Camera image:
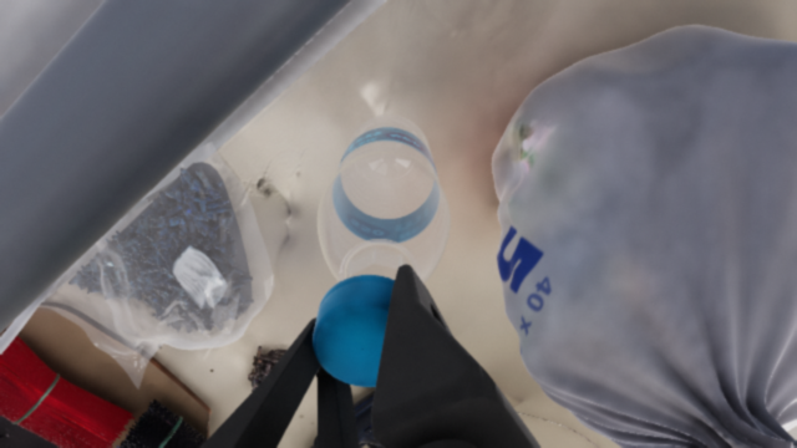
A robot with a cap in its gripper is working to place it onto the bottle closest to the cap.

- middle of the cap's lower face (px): (370, 317)
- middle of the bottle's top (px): (378, 294)
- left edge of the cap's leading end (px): (318, 313)
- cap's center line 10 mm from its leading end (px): (368, 338)
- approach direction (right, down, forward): [0.00, -0.36, 0.93]
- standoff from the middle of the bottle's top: 19.2 mm
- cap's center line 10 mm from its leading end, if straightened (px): (368, 335)
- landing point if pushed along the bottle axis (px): (373, 288)
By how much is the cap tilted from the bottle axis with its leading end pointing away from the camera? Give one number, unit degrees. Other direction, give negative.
-6
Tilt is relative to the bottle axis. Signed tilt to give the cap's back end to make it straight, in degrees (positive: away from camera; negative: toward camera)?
-6°
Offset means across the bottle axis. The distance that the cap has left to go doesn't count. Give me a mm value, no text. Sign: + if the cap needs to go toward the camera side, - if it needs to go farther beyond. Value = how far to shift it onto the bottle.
-2.3
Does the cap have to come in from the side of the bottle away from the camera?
No
